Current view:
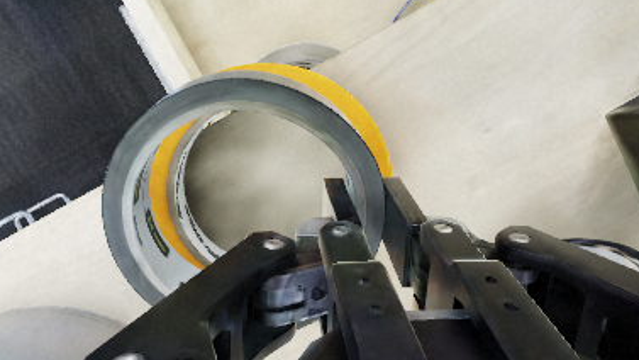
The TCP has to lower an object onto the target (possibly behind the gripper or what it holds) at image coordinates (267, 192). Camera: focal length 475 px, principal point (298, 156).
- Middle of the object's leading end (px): (249, 193)
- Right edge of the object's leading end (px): (371, 193)
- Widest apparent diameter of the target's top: 258 px
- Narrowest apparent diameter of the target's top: 251 px
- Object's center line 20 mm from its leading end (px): (246, 215)
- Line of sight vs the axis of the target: 11°
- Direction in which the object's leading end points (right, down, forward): [-0.06, -0.29, 0.95]
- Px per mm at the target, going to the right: 2.4
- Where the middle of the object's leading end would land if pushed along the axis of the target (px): (249, 187)
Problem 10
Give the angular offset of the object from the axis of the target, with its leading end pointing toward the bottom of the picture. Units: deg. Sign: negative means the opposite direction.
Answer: -10
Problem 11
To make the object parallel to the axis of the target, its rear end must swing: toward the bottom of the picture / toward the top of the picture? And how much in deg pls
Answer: Up, 10°
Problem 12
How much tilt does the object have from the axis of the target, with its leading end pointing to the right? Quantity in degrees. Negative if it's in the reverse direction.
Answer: 1
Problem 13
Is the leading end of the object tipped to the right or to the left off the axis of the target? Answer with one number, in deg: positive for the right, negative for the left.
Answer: 1
